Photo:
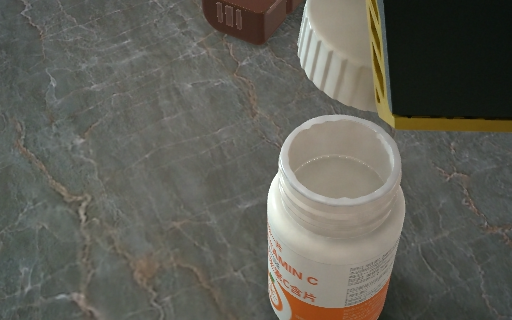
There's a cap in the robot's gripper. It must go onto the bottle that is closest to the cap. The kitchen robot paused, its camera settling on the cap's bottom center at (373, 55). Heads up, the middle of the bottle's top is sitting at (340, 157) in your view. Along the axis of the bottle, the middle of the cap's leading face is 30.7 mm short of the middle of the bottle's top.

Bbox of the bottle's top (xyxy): [280, 113, 401, 205]
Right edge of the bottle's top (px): (402, 164)
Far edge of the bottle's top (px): (346, 113)
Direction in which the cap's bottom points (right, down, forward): [-0.08, 0.60, 0.80]
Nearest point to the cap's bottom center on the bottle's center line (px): (349, 80)
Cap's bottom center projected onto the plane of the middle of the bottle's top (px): (362, 131)
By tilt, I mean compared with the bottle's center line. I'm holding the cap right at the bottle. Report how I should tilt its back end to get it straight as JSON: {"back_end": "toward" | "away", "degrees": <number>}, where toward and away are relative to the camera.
{"back_end": "away", "degrees": 3}
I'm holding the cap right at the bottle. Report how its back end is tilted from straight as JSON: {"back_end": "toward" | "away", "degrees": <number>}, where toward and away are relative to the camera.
{"back_end": "toward", "degrees": 3}
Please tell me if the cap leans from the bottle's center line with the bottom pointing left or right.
Left
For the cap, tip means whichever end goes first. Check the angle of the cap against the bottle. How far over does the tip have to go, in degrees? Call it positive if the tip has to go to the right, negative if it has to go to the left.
+6°
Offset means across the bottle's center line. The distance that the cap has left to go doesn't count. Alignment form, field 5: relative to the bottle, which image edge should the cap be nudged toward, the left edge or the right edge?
Left edge
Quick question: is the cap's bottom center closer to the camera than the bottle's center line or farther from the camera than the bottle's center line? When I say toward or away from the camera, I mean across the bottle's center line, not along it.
Farther
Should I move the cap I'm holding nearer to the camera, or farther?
I should move it nearer.
